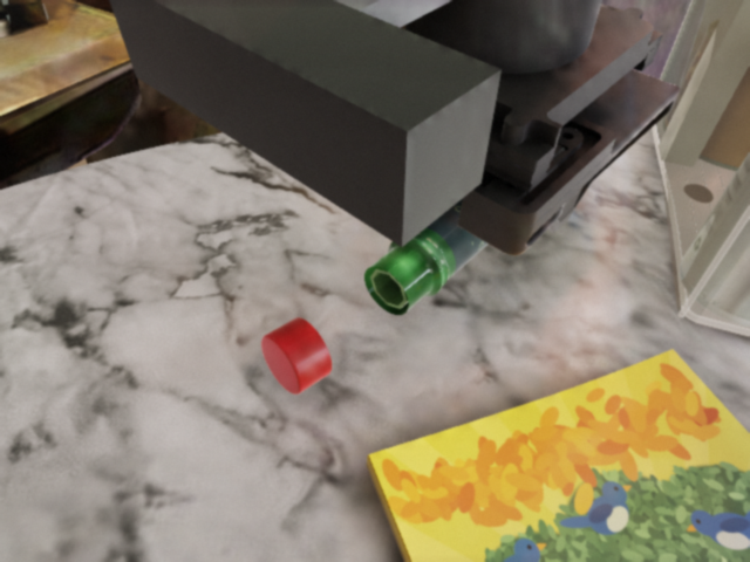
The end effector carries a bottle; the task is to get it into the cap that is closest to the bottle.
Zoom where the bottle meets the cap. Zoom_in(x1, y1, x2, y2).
zoom_in(230, 190, 480, 440)
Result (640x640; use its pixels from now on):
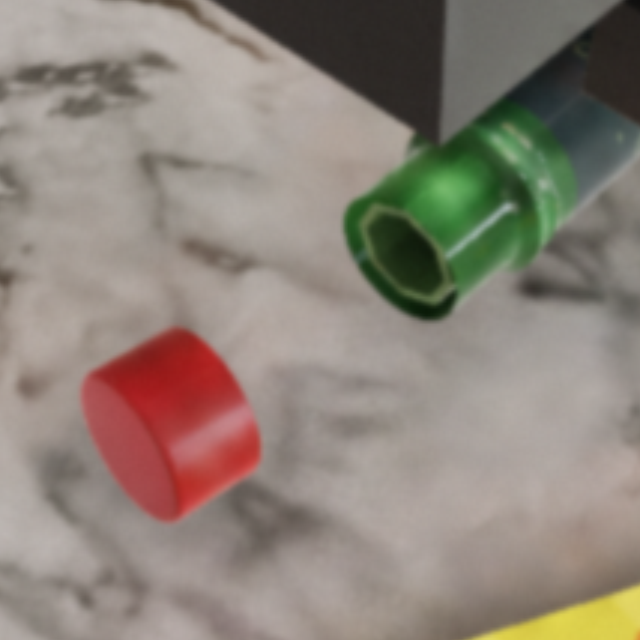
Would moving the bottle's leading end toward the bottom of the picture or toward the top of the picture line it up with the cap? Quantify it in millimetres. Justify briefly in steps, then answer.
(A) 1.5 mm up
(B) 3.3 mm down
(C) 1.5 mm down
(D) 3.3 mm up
Leading end at x=398, y=259, cap at x=209, y=400
Gap along the axis ≈ 35.6 mm
Pushed straight in, it lands at x=209, y=372
Its miss has a component of 23.6 px toward the top of the picture
Scale that way ≈ 7.25 px/mm
Offset = 23.6 / 7.25 = 3.3 mm
Answer: B
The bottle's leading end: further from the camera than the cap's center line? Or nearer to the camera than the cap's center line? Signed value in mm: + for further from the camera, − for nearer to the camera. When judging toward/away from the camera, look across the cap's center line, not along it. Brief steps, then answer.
Leading end at x=398, y=259, cap at x=209, y=400
Gap along the axis ≈ 35.6 mm
Pushed straight in, it lands at x=209, y=372
Its miss has a component of 14.2 px nearer to the camera
Scale that way ≈ 2.86 px/mm
Offset = 14.2 / 2.86 = 5.0 mm
Answer: -5.0
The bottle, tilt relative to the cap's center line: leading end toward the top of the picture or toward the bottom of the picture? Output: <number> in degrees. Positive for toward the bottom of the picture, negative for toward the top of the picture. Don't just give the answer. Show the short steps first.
Leading end at x=398, y=259
30 mm back along its center line: x=520, y=158
If it were straight, that would be at x=534, y=178
The difference has a component of 24.6 px toward the top of the picture
At about 6.23 px/mm, that's 24.6 / 6.23 = 3.9 mm
Its rear end leans asin(3.9 / 30) = 7° that way, so its leading end points toward the bottom of the picture
Answer: 7
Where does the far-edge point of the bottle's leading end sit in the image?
x=366, y=279
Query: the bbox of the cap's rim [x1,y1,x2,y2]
[160, 328, 259, 470]
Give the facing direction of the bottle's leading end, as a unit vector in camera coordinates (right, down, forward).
[-0.66, 0.53, -0.53]
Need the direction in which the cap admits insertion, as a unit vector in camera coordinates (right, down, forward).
[-0.74, 0.43, -0.52]
